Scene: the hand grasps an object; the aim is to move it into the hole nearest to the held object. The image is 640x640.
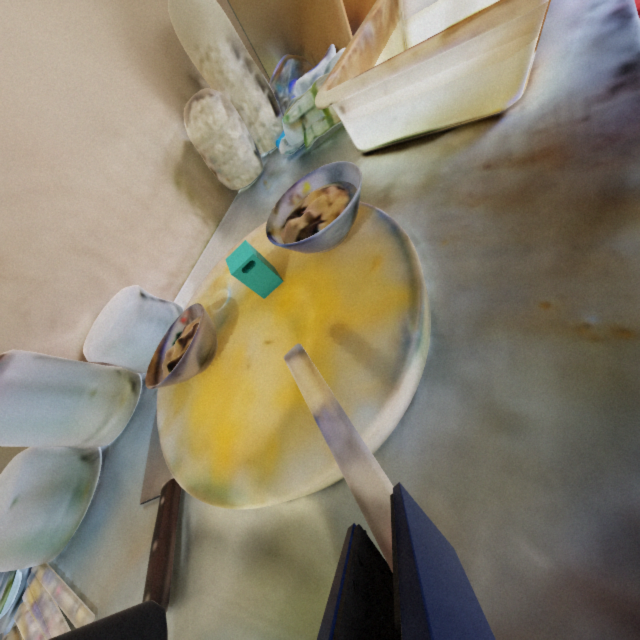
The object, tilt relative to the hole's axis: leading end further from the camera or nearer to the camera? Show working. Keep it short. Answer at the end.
If it were straight, the object would be seen about 53° from end-on
It's seen about 44° from end-on
Its rear end leans 53 - 44 = 9° nearer to the camera, so its leading end points further from the camera
So: Further

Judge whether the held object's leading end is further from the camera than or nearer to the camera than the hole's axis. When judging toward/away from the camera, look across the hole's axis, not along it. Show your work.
Leading end at (292, 351), hole at (248, 267)
Gap along the axis ≈ 151.6 mm
Pushed straight in, it lands at (247, 262)
Its miss has a component of 5.0 px nearer to the camera
Scale that way ≈ 0.75 px/mm
Offset = 5.0 / 0.75 = 6.7 mm
So: Nearer

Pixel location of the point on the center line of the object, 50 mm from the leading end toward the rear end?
(320, 400)
